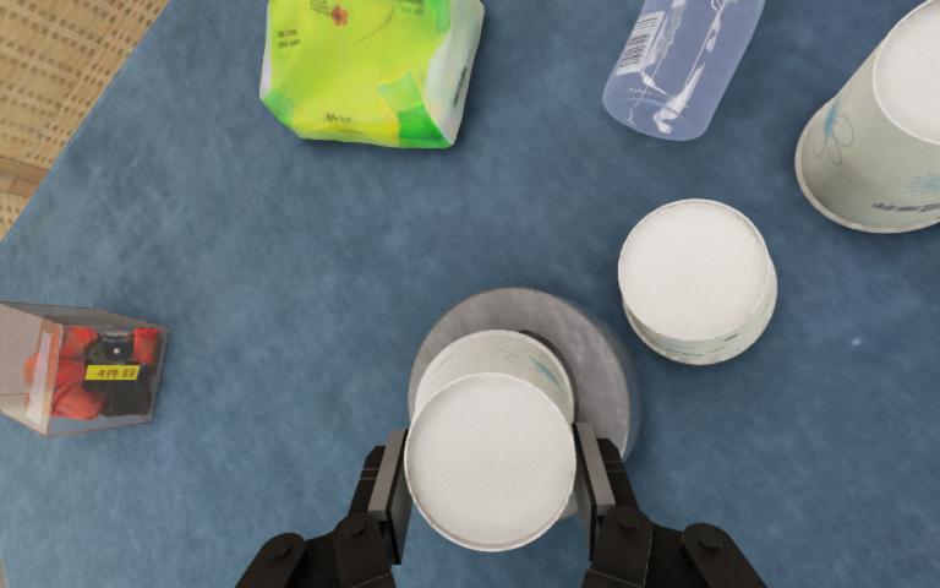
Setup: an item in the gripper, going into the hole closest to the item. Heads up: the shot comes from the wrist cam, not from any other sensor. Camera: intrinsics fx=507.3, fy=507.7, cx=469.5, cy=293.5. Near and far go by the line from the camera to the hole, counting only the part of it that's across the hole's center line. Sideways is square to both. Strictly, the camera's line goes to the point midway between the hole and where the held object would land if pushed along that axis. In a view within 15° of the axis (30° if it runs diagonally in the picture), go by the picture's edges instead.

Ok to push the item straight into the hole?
Not yet. Tilt the item's tail end 9 degrees toward the top of the picture and 20 degrees further from the camera, pivoting on its leading end. Shift the item 1.5 mm toward the top of the picture and 0.8 mm further from the camera. Then slide it straight in.
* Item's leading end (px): (496, 411)
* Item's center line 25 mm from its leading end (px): (495, 421)
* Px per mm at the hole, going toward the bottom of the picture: 2.0
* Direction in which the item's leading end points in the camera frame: [0.06, 0.05, 1.00]
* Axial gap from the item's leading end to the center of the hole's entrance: 17.8 mm
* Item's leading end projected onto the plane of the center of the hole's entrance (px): (509, 406)
